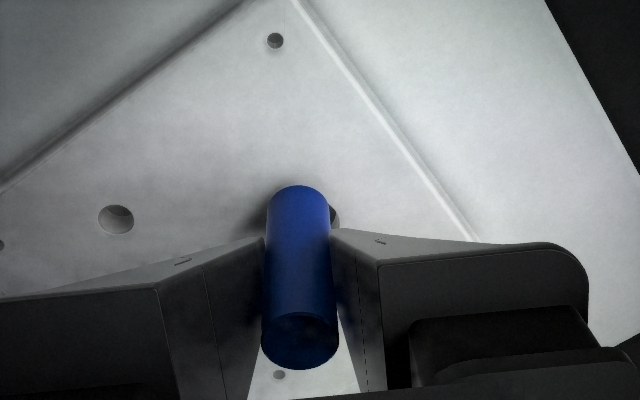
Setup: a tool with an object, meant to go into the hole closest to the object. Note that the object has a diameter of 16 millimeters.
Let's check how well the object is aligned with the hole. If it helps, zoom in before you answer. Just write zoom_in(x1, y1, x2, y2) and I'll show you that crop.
zoom_in(160, 60, 450, 350)
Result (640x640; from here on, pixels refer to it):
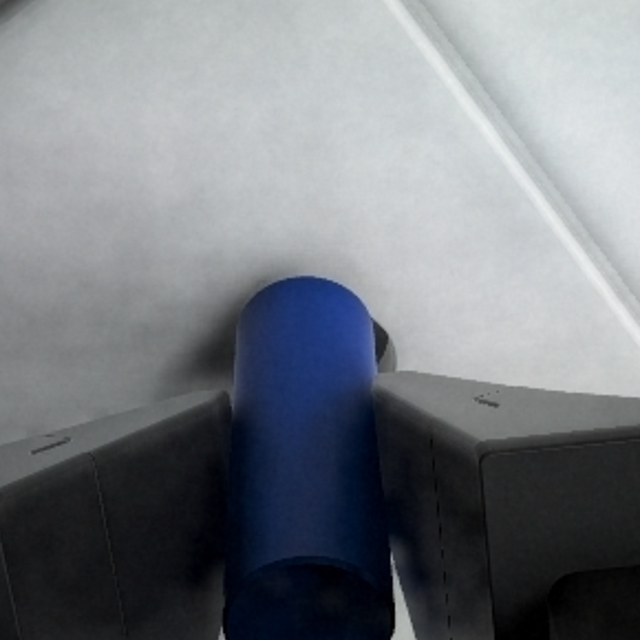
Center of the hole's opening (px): (324, 367)
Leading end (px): (305, 332)
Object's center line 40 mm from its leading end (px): (308, 559)
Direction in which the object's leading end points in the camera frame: [-0.03, -0.54, 0.84]
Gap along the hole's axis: 2 mm
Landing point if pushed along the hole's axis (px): (303, 322)
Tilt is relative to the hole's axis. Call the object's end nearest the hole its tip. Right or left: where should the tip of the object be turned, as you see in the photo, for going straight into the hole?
left
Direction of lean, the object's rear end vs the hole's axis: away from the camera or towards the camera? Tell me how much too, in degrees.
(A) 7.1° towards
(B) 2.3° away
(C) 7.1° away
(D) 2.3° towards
B
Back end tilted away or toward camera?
away
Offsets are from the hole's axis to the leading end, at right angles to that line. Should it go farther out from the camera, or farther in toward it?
Farther out from the camera, 7 mm.
